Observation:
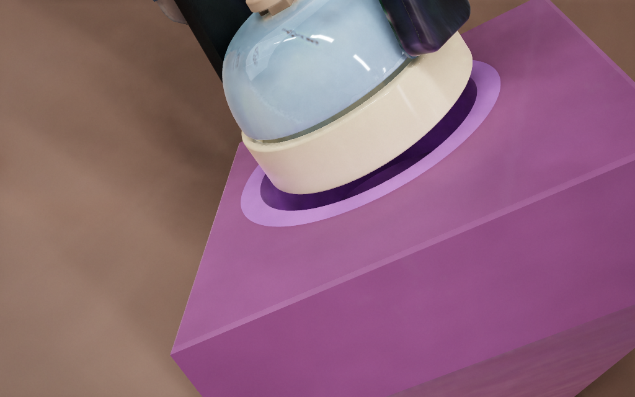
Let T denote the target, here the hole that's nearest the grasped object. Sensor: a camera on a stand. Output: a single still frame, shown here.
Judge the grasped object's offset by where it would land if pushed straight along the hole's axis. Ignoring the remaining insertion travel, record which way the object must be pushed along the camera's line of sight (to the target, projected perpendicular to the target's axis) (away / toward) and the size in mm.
Toward, 2.7 mm

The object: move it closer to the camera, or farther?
Closer

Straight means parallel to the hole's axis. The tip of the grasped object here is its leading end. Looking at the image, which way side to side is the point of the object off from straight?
Right

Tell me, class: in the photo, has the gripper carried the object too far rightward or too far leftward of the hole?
It has carried it too far rightward.

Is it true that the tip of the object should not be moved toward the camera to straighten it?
No
